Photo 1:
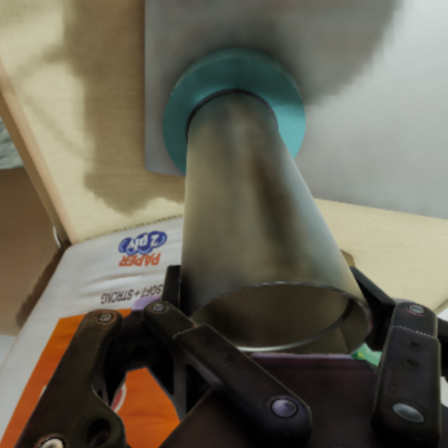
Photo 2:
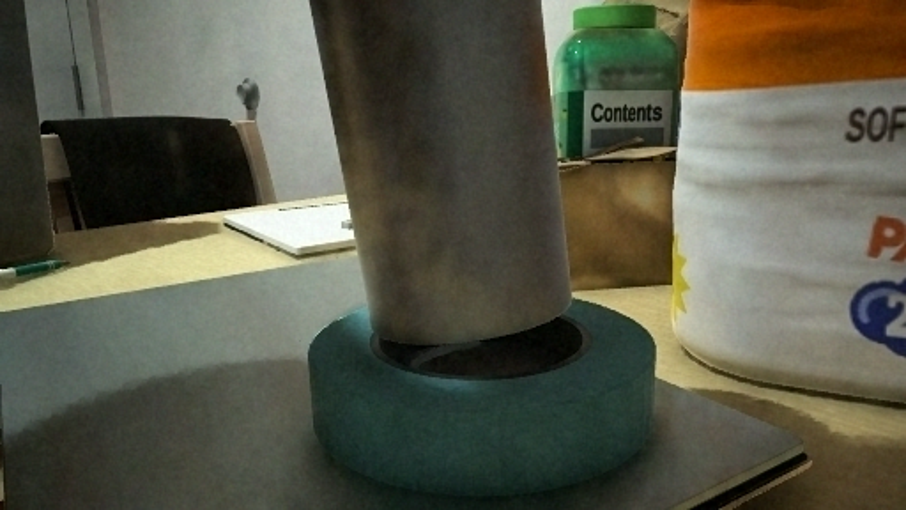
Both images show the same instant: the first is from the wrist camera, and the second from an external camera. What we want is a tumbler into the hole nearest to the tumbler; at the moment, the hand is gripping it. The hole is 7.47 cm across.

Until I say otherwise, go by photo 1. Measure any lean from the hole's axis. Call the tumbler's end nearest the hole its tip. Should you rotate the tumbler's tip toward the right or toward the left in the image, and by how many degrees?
Toward the right, 8°
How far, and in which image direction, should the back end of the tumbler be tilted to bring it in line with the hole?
8° to the left
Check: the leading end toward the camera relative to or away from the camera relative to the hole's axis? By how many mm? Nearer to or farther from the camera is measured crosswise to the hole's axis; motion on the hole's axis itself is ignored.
toward, 4.3 mm
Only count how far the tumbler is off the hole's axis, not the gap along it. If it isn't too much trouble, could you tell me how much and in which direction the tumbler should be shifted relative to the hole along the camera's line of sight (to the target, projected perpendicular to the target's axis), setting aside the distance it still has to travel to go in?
4.3 mm away from the camera
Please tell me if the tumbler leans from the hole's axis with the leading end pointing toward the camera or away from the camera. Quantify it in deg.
away, 3 degrees
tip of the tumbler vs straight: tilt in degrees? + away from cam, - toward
+3°
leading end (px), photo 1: [229, 136]
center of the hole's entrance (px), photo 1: [230, 135]
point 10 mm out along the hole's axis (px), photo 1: [230, 141]
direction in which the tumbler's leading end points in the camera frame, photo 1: [0.03, -0.68, 0.73]
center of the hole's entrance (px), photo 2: [480, 335]
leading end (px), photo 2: [471, 315]
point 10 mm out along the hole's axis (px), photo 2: [479, 310]
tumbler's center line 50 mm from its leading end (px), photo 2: [451, 177]
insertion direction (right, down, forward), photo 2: [0.03, 0.97, 0.23]
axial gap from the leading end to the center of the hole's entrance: 9.1 mm
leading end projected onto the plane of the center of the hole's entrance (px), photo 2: [472, 339]
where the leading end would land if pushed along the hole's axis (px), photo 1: [230, 130]
